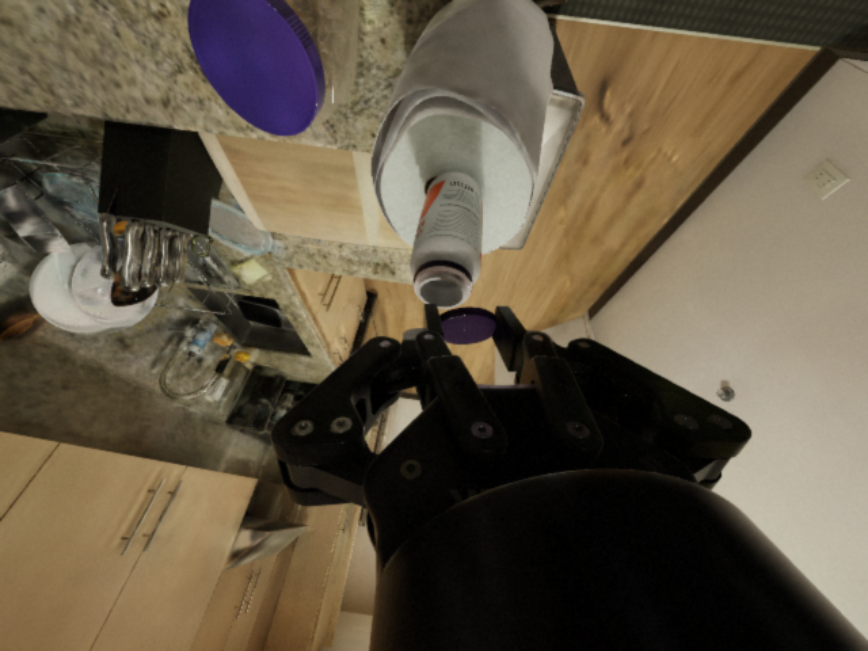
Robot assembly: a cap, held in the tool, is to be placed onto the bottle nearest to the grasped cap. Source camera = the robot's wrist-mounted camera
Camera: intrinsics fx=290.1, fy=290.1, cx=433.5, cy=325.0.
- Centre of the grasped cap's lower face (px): [465, 323]
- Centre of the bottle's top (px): [441, 294]
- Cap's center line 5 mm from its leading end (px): [465, 331]
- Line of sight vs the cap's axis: 61°
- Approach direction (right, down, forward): [0.12, -0.83, 0.54]
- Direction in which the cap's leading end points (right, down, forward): [-0.02, -0.88, 0.48]
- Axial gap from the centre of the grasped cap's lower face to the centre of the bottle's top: 22.3 mm
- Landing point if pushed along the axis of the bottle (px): [467, 294]
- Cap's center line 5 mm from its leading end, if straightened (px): [464, 331]
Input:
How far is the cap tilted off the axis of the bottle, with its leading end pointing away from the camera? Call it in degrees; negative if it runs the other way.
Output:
-4
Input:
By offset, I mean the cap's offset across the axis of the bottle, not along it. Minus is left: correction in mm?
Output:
-16.7 mm
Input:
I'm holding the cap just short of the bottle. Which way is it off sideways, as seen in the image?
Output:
Right.
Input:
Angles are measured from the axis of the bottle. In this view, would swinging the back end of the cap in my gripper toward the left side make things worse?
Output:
No
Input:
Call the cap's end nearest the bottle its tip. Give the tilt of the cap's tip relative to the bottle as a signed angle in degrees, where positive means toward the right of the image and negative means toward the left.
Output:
-8°
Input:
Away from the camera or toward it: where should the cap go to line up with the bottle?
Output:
Away from it
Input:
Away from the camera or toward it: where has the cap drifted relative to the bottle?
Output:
Toward it
